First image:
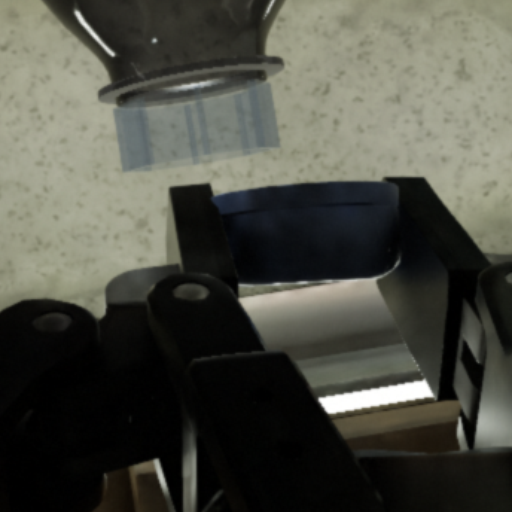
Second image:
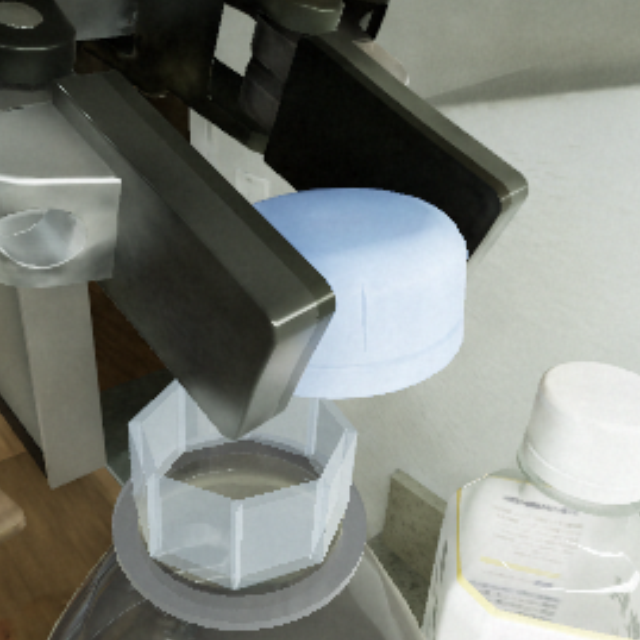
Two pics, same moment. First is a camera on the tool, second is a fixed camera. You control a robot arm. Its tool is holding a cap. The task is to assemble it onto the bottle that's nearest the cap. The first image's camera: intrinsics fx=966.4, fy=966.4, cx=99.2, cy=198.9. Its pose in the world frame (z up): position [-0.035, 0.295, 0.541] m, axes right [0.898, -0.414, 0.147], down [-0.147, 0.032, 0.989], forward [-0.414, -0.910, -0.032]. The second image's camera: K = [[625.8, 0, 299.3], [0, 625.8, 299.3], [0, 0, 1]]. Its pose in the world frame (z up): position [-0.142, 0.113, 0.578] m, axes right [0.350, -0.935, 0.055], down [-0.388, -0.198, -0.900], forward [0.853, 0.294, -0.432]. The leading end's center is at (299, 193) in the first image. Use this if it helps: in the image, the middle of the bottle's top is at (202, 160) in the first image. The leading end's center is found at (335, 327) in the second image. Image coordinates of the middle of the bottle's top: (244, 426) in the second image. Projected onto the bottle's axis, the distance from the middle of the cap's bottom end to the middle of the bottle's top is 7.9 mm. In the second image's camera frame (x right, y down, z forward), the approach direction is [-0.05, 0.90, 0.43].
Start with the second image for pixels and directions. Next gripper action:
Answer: Tilt the cap's rear end 7 degrees to the right, pivoting on its leading end. Shift the cap 10.5 mm to the left and 11.4 mm toward the viewer. Then slide it straight on.
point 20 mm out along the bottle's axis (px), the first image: (219, 277)
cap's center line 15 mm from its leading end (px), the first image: (306, 281)
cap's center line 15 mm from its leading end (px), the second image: (331, 217)
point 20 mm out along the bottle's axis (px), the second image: (248, 271)
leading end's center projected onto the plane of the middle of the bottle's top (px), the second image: (330, 379)
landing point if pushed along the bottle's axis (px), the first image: (292, 147)
